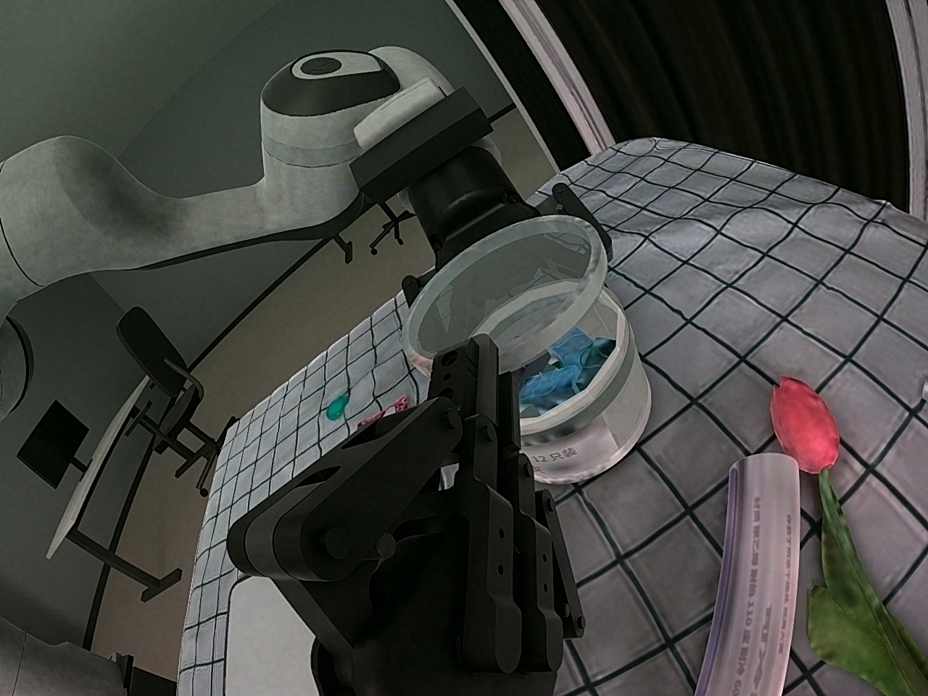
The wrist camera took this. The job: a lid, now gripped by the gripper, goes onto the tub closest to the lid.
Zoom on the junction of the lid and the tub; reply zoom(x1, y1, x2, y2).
zoom(320, 190, 670, 540)
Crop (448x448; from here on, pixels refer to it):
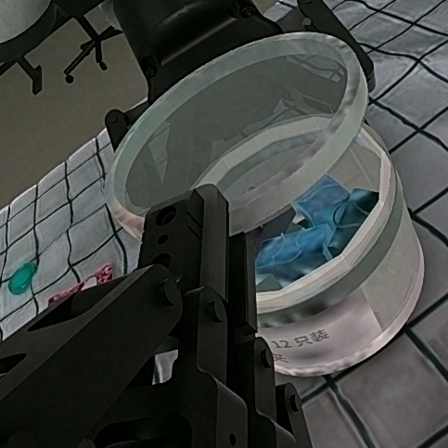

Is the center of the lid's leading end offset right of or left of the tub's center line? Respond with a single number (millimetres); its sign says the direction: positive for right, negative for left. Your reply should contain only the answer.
0.3

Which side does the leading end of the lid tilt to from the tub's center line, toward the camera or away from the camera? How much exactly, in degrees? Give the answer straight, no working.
0 deg

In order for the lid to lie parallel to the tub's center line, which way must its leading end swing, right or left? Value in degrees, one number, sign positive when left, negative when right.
-1
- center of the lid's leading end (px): (234, 136)
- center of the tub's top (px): (274, 196)
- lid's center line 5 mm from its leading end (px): (227, 126)
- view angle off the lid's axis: 60 deg
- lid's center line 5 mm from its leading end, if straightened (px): (227, 126)
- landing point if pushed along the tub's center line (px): (275, 198)
